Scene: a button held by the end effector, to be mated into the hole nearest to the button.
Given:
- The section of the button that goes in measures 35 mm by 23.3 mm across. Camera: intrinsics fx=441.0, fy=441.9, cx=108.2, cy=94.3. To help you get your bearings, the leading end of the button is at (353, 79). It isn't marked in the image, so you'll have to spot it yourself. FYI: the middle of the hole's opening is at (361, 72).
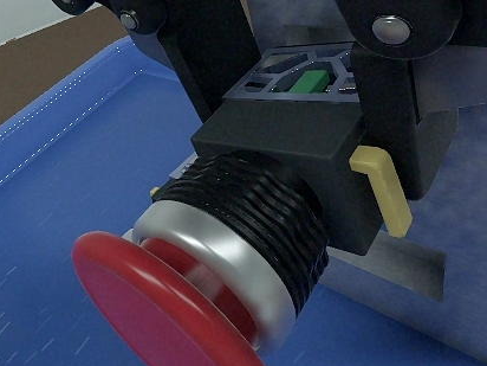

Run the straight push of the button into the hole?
Not yet. Roll the button 10.2° clockwise, as seen from its tail end. Shift the button 0.06 cm right and 0.26 cm closer to the camera. Then slide it straight in.
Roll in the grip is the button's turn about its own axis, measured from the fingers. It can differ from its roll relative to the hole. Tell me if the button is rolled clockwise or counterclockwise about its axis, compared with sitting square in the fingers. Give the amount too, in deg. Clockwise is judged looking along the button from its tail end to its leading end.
counterclockwise, 8.4°
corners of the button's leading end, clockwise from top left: (274, 45), (430, 33), (449, 121), (298, 112)
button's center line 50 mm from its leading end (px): (244, 225)
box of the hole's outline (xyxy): [282, 23, 457, 128]
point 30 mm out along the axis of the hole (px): (302, 153)
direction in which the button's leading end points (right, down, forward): [0.67, -0.56, 0.49]
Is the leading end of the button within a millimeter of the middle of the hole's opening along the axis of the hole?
yes
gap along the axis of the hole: 0.05 cm
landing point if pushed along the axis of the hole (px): (354, 78)
